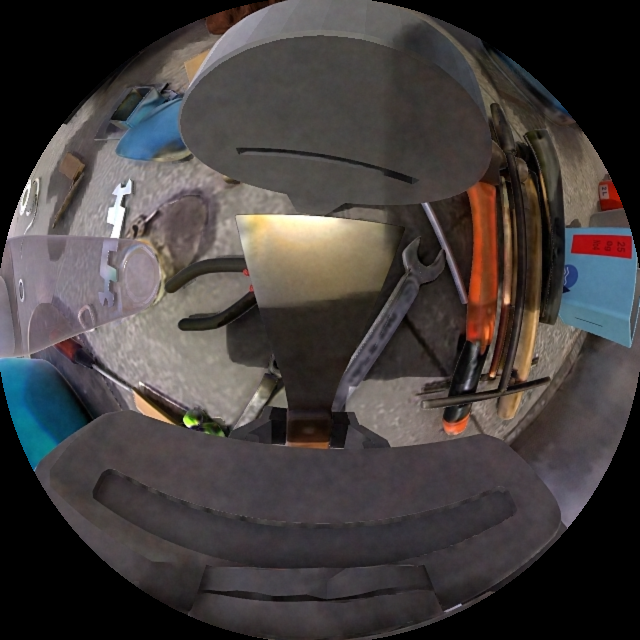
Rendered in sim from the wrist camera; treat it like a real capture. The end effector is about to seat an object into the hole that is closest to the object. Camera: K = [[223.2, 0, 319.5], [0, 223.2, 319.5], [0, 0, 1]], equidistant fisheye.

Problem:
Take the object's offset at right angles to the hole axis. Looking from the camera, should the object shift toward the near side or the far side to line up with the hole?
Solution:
Near side
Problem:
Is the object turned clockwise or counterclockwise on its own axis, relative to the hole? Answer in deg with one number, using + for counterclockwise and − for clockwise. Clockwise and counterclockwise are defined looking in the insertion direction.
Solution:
0
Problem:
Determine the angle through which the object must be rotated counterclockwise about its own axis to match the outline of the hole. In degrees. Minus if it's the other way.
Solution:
0
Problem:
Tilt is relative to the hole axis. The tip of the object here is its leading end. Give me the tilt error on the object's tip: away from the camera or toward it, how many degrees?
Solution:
Toward the camera, 13°
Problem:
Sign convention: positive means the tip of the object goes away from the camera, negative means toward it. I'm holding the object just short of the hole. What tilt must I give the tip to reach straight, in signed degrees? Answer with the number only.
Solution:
13
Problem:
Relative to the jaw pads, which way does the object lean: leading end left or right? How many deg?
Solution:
left, 2 degrees
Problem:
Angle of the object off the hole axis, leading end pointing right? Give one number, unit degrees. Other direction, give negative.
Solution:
-3
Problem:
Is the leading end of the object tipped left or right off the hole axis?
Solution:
left
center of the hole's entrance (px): (331, 159)
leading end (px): (323, 215)
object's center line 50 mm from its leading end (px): (315, 340)
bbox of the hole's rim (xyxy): [235, 147, 420, 184]
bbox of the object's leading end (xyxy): [235, 214, 405, 226]
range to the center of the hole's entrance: 8.5 cm
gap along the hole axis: 21 mm
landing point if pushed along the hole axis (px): (331, 163)
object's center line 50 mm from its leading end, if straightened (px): (306, 351)
